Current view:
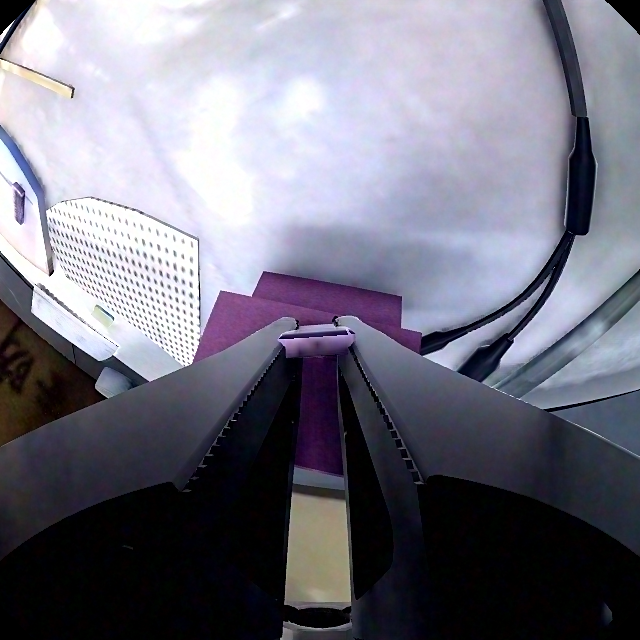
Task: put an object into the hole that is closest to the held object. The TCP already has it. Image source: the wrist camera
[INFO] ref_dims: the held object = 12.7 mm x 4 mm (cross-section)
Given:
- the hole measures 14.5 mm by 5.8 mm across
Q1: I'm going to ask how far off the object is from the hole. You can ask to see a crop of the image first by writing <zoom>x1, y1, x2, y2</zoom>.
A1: <zoom>190, 150, 440, 400</zoom>
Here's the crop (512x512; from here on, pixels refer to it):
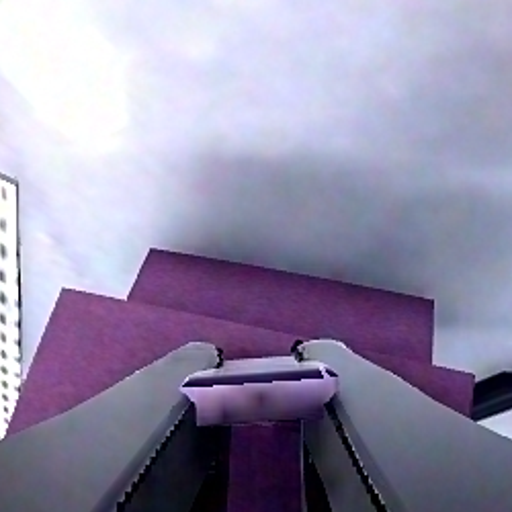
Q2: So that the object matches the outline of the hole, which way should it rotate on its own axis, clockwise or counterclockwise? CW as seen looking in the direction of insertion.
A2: clockwise
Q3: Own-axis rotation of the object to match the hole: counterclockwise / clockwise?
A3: clockwise
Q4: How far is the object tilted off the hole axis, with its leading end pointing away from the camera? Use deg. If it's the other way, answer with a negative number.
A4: 25.4
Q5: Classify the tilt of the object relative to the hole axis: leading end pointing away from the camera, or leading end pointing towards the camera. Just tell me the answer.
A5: away
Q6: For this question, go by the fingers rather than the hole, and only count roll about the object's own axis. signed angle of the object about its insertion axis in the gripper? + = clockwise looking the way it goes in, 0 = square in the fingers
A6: -4.0°
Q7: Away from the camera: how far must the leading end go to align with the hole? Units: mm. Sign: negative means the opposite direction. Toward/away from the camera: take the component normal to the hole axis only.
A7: -3.7
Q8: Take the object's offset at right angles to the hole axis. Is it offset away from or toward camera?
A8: Away
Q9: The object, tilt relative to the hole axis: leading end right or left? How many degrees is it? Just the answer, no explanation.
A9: 0.6° right
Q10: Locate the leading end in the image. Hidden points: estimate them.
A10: [265, 372]
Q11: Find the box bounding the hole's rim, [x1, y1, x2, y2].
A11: [211, 376, 319, 435]
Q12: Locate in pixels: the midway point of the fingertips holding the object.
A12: [264, 383]
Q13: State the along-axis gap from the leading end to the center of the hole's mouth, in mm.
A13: 3.8
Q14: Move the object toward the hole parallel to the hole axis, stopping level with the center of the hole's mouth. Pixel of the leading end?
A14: [265, 381]
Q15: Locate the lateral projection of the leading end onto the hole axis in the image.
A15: [266, 396]
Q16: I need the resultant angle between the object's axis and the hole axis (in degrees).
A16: 25.4
